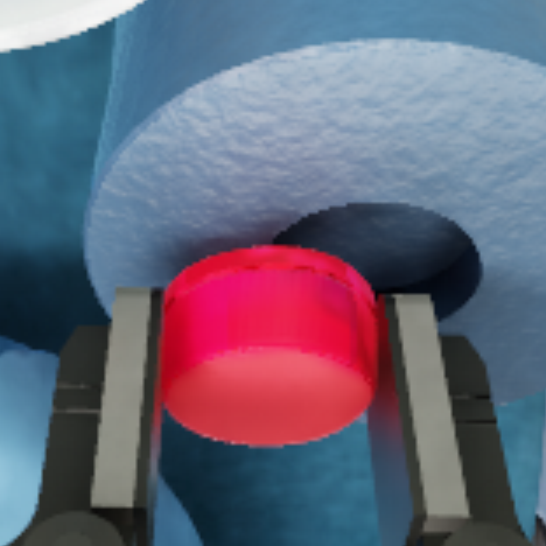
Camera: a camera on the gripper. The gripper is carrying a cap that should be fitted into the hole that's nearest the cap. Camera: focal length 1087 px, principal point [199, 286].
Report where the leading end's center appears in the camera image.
[268, 306]
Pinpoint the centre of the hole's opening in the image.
[370, 274]
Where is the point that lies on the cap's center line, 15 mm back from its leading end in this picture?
[269, 395]
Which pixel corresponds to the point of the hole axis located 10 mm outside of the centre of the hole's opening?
[371, 327]
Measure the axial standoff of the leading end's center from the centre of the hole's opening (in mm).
7 mm
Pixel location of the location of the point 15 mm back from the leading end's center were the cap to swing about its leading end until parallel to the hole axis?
[263, 391]
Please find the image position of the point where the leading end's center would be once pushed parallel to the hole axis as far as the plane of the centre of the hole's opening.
[270, 270]
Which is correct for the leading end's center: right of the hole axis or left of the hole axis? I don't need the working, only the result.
left
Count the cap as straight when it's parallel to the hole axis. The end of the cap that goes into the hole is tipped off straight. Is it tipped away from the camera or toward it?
toward
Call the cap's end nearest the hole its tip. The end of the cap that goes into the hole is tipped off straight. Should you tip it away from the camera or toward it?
away
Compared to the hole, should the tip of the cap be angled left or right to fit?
Right.
